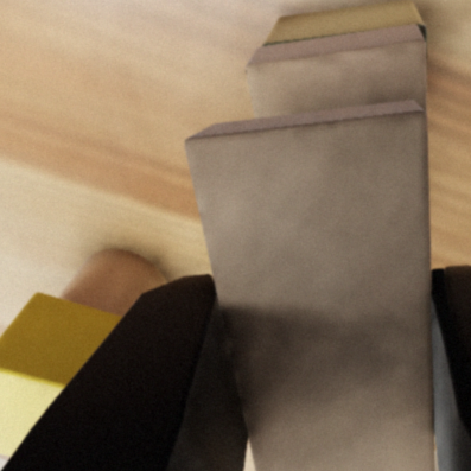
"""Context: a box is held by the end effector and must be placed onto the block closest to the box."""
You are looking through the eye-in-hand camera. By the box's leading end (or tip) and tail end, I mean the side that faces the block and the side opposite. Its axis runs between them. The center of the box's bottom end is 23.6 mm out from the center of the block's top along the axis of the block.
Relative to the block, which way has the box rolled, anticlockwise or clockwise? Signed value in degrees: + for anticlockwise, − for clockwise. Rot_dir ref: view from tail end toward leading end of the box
0
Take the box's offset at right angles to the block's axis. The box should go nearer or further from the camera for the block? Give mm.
Nearer, 18.0 mm.
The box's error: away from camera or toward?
Away from the camera.
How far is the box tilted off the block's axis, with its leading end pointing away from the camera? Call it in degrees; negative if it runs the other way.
11
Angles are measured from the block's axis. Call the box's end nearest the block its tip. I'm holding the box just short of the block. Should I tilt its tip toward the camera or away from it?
Toward the camera.
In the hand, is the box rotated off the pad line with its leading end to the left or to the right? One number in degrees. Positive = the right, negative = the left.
0
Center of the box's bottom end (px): [333, 308]
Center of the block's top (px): [343, 145]
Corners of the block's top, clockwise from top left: [241, 63], [428, 37], [430, 216], [275, 232]
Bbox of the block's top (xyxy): [241, 37, 430, 232]
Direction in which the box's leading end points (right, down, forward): [0.07, -0.48, 0.88]
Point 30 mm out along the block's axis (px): [339, 225]
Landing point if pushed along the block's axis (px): [336, 238]
